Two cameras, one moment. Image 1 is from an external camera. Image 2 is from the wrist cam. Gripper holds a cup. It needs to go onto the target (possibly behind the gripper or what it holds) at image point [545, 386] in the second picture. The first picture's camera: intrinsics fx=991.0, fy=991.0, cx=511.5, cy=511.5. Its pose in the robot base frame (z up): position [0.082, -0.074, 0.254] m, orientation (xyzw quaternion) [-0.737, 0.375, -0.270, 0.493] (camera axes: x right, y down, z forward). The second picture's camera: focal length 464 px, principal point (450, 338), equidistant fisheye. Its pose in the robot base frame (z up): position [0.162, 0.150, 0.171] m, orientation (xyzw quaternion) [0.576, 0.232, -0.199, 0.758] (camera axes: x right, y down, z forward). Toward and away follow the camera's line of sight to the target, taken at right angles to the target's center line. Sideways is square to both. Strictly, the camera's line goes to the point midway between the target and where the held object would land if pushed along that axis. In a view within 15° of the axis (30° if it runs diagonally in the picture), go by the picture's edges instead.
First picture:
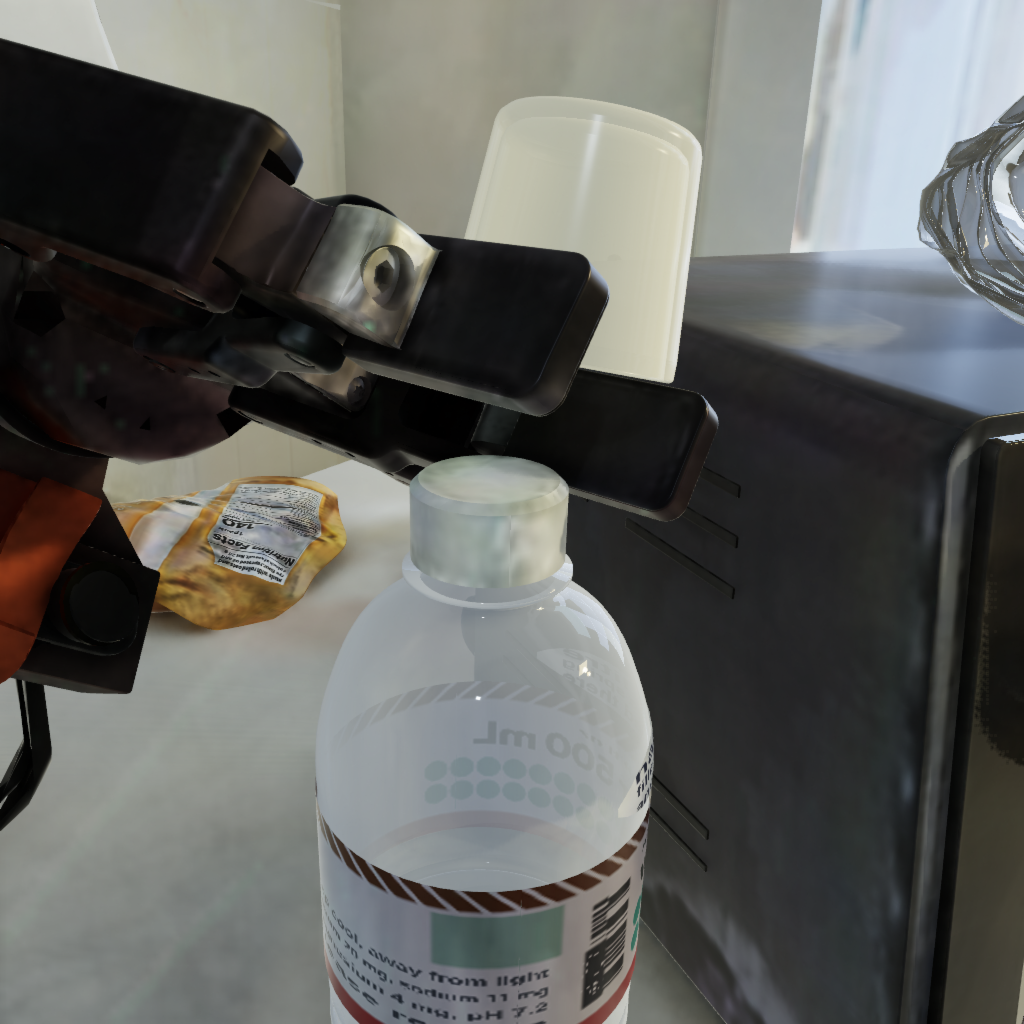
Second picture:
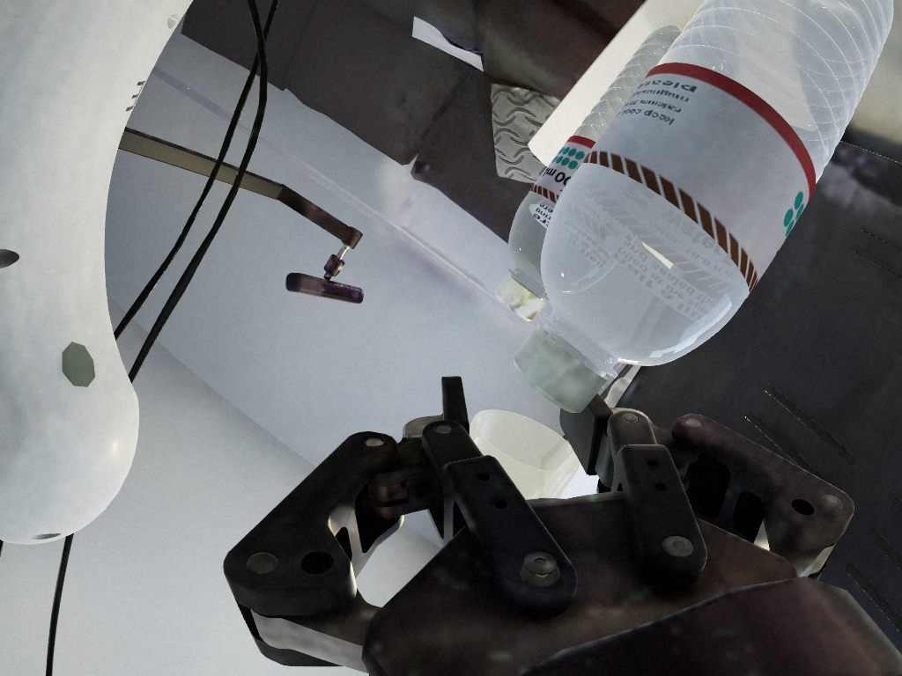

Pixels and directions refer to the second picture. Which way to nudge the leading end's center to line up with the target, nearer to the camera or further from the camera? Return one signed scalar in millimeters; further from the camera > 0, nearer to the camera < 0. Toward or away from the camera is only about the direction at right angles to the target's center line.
-9.3
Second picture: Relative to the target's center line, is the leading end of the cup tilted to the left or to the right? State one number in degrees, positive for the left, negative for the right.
14
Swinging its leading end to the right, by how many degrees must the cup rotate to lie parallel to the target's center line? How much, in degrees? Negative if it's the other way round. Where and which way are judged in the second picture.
14
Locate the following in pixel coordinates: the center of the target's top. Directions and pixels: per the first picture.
(489, 477)
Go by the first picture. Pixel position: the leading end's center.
(555, 362)
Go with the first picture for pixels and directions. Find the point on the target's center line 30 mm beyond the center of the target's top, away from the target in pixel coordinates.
(493, 299)
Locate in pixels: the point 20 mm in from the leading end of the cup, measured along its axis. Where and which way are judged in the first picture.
(578, 240)
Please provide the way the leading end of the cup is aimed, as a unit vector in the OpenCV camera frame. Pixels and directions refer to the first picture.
[-0.18, 0.97, 0.16]
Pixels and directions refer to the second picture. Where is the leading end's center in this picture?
(527, 439)
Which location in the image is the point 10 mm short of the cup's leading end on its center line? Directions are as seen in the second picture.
(515, 463)
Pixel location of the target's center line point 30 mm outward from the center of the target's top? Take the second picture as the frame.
(486, 456)
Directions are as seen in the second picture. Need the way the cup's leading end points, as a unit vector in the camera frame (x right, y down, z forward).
[0.35, -0.90, -0.26]
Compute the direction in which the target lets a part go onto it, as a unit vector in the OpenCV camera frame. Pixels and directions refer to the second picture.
[0.58, -0.78, -0.23]
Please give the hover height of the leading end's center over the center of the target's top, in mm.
19.1
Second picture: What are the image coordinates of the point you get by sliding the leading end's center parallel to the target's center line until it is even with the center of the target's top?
(564, 395)
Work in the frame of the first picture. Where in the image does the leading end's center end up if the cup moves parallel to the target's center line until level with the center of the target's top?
(550, 471)
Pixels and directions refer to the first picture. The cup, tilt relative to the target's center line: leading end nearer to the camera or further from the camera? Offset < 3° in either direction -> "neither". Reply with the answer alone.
nearer
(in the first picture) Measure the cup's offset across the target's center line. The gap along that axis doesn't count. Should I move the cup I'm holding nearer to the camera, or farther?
I should move it nearer.
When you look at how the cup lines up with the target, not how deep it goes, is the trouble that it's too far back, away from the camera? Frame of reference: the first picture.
Yes
